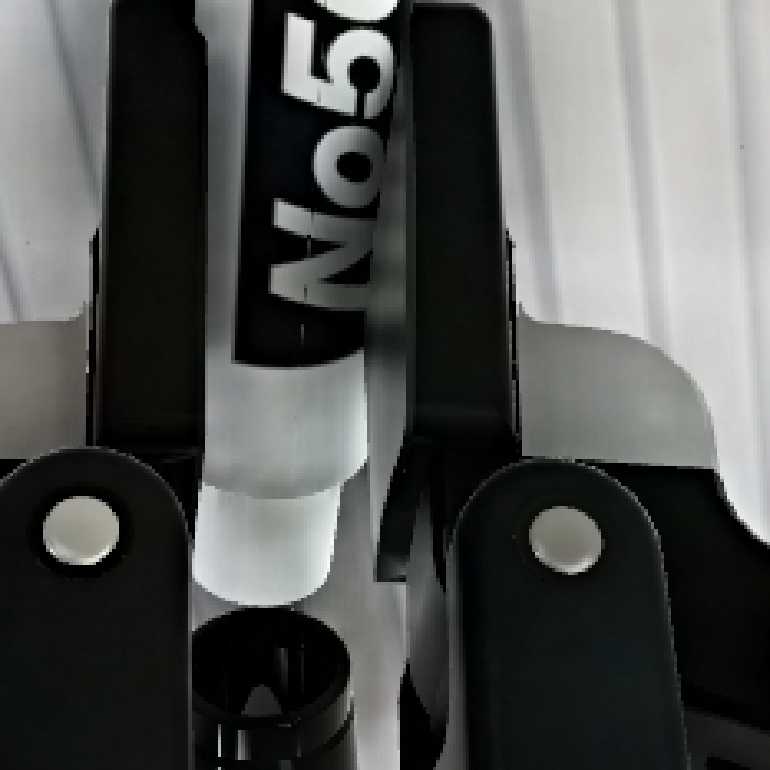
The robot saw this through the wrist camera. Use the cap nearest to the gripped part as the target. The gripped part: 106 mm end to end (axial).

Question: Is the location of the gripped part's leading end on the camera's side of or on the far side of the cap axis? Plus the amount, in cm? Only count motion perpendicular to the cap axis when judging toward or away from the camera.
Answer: 0.04 cm to the far side
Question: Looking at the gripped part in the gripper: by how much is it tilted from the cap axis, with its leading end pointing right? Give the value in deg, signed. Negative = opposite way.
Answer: -4
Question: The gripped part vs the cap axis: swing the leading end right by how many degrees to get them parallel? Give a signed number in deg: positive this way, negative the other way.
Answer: 4
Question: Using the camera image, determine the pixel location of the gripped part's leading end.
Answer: (259, 558)
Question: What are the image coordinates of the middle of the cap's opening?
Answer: (261, 662)
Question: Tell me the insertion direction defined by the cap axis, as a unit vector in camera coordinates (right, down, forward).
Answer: [0.02, 0.90, 0.44]
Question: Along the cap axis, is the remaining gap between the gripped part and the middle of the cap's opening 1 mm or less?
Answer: no
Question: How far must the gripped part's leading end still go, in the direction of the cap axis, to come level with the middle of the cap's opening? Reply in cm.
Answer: 1.09 cm
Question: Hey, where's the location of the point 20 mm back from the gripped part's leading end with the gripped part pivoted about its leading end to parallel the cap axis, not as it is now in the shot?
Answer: (252, 356)
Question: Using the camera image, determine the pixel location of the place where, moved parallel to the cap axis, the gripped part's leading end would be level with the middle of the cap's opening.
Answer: (262, 659)
